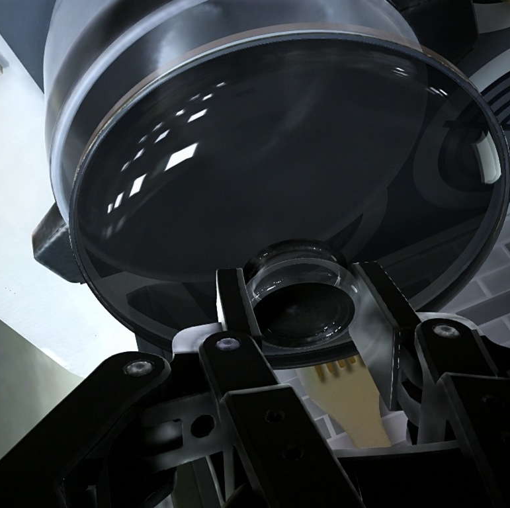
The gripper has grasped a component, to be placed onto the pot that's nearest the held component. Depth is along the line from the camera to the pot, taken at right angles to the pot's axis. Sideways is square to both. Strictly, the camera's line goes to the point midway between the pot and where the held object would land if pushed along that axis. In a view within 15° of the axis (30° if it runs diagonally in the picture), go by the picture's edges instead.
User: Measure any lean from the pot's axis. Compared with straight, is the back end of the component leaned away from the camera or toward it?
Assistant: Toward the camera

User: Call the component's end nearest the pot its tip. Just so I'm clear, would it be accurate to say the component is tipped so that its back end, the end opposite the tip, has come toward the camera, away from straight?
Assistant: Yes

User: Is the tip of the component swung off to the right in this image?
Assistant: Yes.

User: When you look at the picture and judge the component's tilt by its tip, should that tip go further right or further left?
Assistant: The tip should go further left.

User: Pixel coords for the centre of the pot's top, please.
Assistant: (247,163)

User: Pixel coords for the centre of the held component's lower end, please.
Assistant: (283,222)

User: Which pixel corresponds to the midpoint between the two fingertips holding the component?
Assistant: (295,298)

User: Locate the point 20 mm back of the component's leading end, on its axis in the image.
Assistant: (293,273)

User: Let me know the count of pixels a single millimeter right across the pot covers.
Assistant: 3.1

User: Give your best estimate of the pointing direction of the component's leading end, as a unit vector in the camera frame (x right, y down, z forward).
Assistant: [-0.04, -0.72, 0.69]

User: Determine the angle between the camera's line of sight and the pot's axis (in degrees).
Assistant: 47 degrees

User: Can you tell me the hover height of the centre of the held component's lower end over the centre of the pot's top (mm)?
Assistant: 28 mm

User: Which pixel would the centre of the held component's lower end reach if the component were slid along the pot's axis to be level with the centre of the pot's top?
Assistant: (253,159)

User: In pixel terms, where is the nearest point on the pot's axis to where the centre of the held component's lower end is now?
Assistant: (276,226)

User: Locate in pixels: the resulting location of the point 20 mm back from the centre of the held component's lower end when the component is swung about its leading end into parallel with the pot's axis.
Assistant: (307,274)
